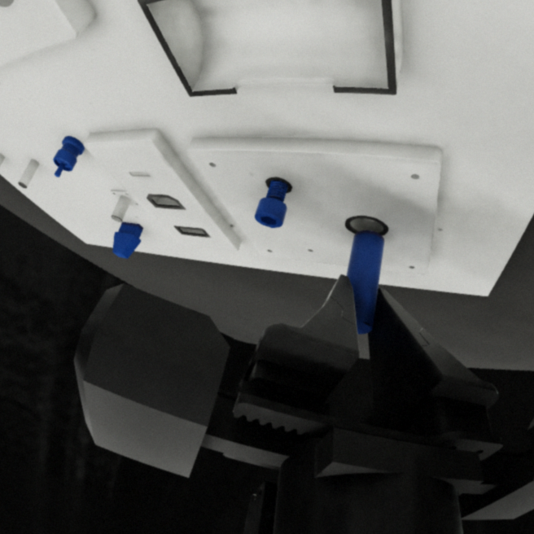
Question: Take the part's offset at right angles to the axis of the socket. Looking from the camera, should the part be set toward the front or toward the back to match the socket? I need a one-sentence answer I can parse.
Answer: It should be set toward the front.

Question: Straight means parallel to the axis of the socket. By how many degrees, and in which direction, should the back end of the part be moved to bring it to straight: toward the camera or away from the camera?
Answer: 9°, away from the camera

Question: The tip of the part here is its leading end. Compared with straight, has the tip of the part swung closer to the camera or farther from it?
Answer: farther

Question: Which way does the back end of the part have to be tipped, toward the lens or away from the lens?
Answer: Away from the lens

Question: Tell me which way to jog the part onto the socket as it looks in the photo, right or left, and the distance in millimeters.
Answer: Left, 2.4 millimeters

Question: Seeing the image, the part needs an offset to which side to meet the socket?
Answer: The left
